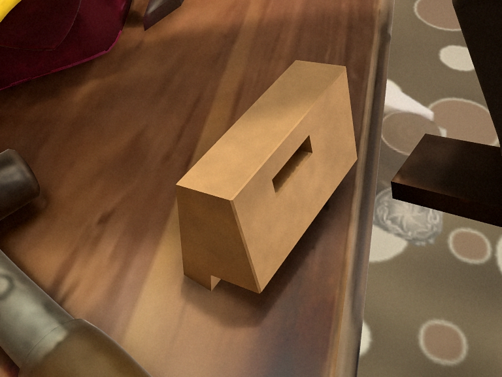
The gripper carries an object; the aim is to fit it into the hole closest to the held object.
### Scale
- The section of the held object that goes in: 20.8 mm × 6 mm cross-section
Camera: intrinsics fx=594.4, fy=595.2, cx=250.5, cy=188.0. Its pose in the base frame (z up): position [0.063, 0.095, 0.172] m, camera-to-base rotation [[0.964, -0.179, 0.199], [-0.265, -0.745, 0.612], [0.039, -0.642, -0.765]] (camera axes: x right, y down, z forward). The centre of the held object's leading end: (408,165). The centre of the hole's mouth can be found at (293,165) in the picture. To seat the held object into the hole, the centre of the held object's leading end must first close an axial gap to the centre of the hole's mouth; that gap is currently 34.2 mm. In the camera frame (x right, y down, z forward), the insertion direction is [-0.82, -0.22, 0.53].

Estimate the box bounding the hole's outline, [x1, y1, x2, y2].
[271, 134, 312, 198]
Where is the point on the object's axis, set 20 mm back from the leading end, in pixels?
(485,182)
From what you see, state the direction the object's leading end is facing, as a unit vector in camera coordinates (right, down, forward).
[-0.80, -0.23, 0.55]
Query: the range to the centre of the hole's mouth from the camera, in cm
17.7 cm
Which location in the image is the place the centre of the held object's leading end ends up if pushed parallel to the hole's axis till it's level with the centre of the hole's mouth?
(297,141)
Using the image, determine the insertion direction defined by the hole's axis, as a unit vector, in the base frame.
[-0.64, 0.71, -0.29]
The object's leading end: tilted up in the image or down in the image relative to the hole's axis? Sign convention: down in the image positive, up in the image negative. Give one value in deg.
-0.8
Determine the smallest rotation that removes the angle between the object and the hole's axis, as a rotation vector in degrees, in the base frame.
[0, 0, 1]
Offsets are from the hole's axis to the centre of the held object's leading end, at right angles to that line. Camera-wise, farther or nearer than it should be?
Nearer
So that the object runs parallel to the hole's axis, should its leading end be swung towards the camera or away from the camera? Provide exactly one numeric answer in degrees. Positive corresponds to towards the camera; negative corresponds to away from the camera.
+1.1
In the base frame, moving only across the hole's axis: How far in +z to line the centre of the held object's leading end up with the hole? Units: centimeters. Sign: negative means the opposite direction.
-0.6
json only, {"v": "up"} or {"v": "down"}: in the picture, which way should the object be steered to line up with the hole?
{"v": "down"}
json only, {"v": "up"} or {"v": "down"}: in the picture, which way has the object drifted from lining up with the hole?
{"v": "up"}
